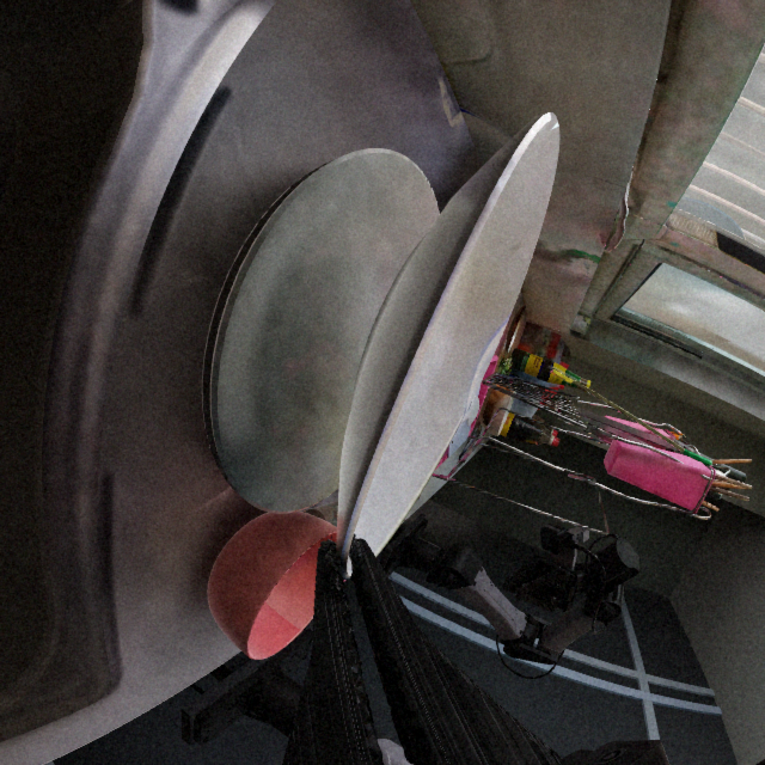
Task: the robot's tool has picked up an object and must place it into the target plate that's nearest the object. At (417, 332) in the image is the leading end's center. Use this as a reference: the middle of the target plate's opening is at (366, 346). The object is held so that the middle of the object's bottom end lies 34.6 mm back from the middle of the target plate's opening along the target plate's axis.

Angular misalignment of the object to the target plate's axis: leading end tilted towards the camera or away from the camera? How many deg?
5° towards
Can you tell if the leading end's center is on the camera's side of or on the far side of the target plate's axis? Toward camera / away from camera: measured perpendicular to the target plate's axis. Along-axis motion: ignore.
Camera's side
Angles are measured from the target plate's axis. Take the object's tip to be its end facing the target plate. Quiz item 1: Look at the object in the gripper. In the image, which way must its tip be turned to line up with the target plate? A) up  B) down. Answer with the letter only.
B
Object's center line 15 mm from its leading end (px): (448, 346)
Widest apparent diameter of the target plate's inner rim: 360 px
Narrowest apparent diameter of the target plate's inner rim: 186 px
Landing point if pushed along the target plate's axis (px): (352, 310)
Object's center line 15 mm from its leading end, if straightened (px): (448, 343)
